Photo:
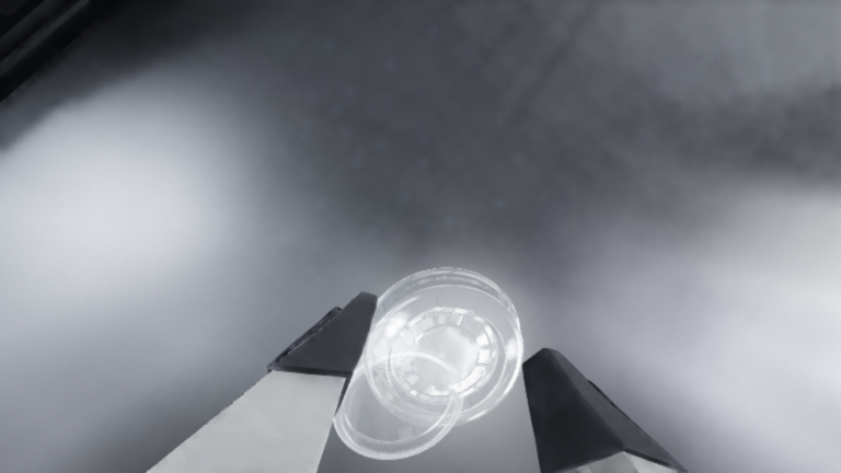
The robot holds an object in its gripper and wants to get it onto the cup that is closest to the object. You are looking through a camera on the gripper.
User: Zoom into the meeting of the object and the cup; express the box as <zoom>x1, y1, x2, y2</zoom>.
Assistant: <zoom>220, 33, 660, 473</zoom>
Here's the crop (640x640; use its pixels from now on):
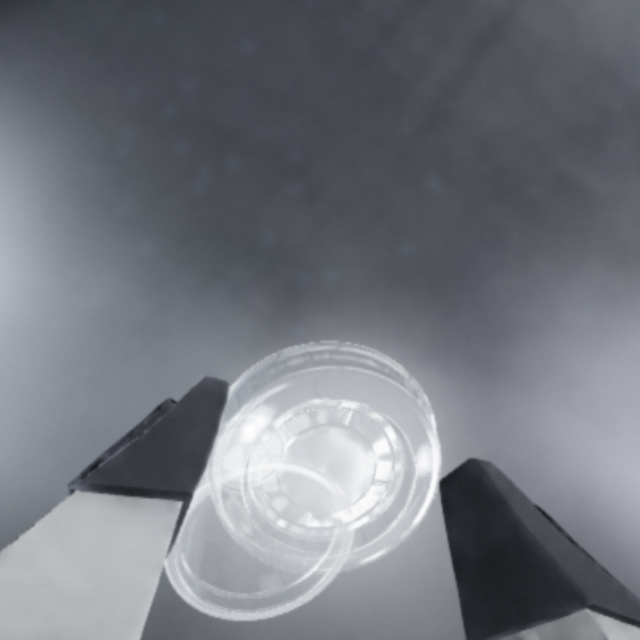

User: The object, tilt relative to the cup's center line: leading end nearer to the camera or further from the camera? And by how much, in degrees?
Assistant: 4° further

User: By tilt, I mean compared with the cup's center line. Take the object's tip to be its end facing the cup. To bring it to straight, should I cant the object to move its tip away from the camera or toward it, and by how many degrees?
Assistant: Tip toward the camera, 4°

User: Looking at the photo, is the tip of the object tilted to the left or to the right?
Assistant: To the right.

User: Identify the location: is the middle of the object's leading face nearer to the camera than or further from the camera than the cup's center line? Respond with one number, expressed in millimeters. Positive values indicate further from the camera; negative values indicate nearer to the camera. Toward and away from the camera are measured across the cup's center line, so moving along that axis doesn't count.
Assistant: -23.1

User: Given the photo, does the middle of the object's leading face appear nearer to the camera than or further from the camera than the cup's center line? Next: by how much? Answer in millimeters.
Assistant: 23.1 mm nearer
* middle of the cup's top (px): x=263, y=545
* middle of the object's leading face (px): x=322, y=455
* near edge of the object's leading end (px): x=295, y=344
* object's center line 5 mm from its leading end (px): x=326, y=470
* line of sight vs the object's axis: 34°
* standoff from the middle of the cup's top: 6.5 mm
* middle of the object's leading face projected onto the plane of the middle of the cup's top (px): x=314, y=437
